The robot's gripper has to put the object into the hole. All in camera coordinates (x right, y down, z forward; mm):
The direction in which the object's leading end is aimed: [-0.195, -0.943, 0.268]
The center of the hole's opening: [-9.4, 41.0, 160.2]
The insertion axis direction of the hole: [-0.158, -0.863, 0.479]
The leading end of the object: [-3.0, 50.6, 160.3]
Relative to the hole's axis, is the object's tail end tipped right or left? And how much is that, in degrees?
2.4 degrees right
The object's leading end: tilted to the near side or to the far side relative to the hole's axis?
near side
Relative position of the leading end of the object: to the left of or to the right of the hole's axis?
right
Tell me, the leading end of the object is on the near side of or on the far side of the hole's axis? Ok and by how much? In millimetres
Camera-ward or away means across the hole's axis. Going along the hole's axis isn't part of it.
5 mm to the far side
